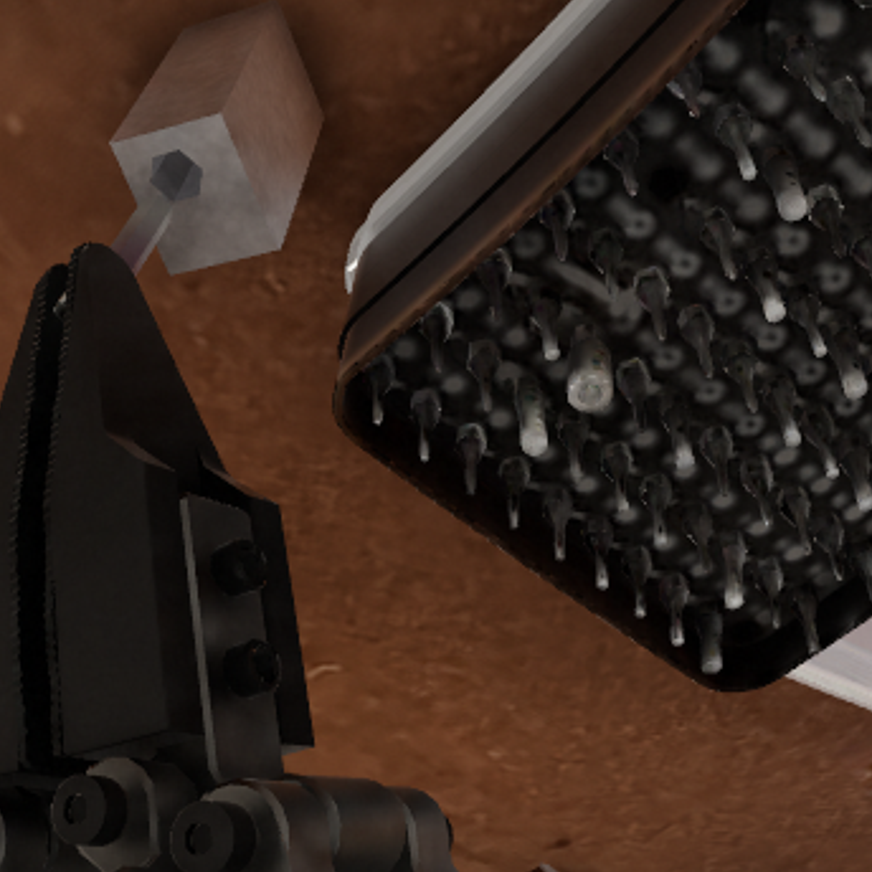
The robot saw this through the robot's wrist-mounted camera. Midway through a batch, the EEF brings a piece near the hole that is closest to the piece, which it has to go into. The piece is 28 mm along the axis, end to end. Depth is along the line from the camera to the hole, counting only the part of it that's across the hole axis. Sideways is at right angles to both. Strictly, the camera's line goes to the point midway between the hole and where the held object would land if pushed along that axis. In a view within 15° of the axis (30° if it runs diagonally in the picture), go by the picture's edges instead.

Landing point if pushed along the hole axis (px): [162, 199]
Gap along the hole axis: 2.9 mm
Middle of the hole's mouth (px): [176, 176]
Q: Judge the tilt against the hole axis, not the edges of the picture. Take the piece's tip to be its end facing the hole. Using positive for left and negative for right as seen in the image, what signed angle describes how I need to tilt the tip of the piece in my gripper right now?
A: 3°
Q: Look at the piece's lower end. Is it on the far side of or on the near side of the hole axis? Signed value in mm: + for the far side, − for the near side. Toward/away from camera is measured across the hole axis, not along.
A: 4.1
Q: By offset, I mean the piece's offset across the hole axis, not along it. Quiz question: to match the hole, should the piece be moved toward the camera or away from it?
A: Toward it
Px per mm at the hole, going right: 7.7
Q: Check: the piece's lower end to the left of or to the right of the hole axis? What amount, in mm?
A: Left, 0.2 mm
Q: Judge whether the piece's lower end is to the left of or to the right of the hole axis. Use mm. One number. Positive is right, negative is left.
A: -0.2
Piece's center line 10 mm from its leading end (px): [132, 246]
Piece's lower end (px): [156, 209]
